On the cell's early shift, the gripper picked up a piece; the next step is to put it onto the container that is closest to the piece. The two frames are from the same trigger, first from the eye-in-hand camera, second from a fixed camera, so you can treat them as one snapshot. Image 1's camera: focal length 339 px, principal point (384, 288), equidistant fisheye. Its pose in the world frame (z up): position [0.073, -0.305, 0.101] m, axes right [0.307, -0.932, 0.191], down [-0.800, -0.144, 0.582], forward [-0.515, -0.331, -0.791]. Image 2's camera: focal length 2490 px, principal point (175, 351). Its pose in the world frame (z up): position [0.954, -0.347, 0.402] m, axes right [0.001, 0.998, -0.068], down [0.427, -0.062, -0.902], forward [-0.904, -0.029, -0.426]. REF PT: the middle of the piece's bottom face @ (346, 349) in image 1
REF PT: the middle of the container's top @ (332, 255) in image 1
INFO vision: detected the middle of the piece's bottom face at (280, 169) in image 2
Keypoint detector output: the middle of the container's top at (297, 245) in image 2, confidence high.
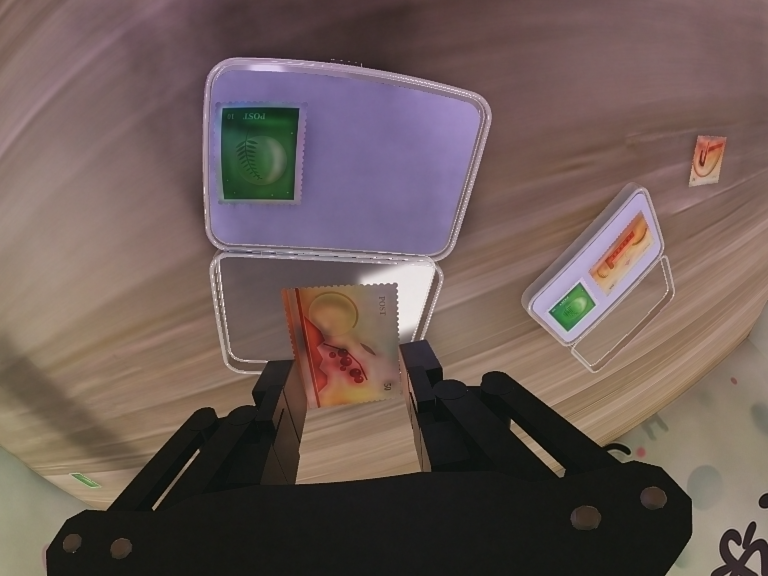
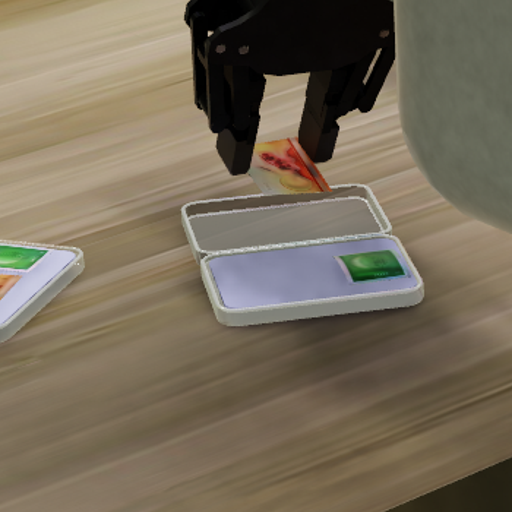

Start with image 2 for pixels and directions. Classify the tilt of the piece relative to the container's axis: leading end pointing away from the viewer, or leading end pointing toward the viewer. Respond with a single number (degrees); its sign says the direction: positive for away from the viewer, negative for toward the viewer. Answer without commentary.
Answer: 10
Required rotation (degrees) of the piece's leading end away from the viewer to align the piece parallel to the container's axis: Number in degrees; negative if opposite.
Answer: -10
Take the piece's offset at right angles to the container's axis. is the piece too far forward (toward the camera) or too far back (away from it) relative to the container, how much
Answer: too far back, 13 mm
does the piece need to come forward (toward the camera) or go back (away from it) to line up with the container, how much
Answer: forward, 13 mm
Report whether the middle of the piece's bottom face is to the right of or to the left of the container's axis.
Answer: left
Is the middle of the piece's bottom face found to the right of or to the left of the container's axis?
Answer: left
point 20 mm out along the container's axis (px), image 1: (337, 292)
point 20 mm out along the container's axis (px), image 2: (294, 199)
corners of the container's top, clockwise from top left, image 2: (177, 203), (366, 182), (428, 290), (219, 315)
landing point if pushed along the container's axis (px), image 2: (283, 233)
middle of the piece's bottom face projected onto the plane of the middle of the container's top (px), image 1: (337, 290)
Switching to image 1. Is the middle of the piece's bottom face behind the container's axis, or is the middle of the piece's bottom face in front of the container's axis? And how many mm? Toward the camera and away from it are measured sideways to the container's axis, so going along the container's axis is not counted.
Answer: behind, 14 mm
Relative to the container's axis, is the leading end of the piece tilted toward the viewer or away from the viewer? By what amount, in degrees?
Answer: away, 13 degrees
